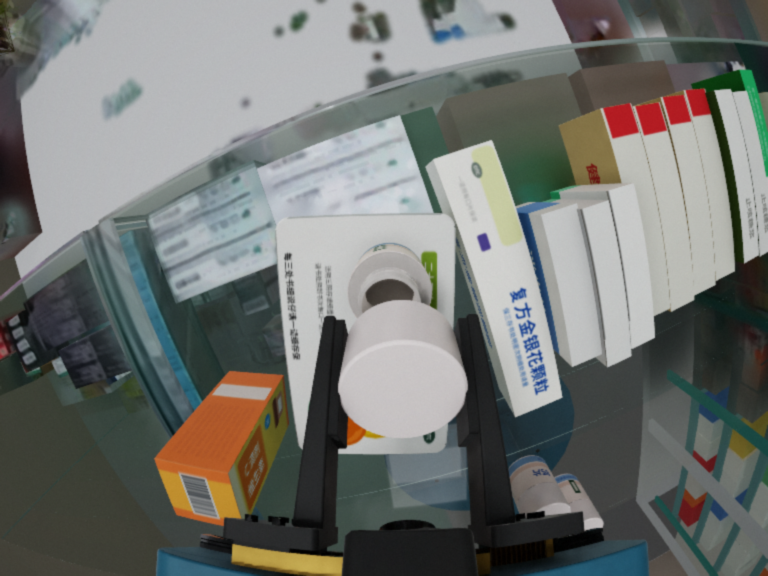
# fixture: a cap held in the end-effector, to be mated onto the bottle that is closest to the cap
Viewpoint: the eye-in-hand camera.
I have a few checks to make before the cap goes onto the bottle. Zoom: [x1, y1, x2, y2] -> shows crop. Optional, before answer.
[300, 210, 520, 430]
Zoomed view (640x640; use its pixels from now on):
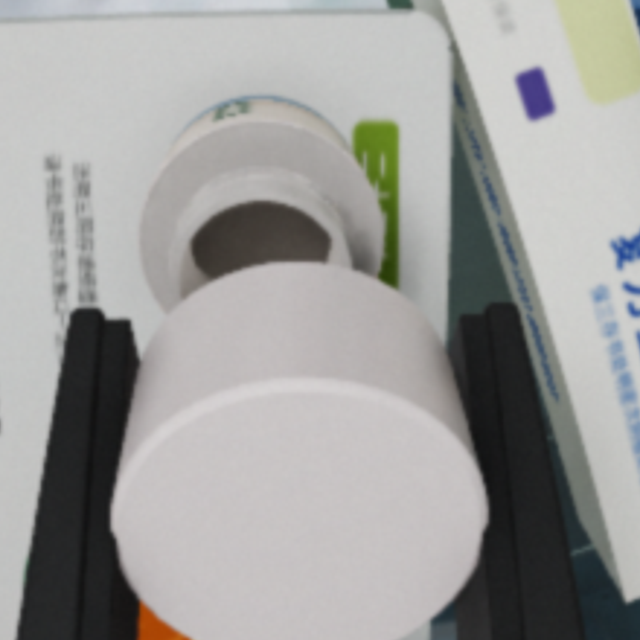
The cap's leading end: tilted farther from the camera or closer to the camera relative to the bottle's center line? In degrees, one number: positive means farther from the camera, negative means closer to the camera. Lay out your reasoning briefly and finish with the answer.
Leading end at (294, 403)
20 mm back along its center line: (298, 503)
If it were straight, that would be at (300, 473)
The difference has a component of 31.2 px farther from the camera
At about 8.06 px/mm, that's 31.2 / 8.06 = 3.9 mm
Its rear end leans asin(3.9 / 20) = 11° that way, so its leading end points closer to the camera
So: -11
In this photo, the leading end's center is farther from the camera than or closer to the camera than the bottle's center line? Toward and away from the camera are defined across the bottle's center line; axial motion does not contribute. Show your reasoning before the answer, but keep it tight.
Leading end at (294, 403), bottle at (261, 281)
Gap along the axis ≈ 20.7 mm
Pushed straight on, it lands at (290, 349)
Its miss has a component of 68.9 px farther from the camera
Scale that way ≈ 6.66 px/mm
Offset = 68.9 / 6.66 = 10.3 mm
So: farther
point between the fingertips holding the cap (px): (294, 358)
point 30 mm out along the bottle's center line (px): (262, 353)
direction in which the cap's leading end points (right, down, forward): [0.02, -0.41, 0.91]
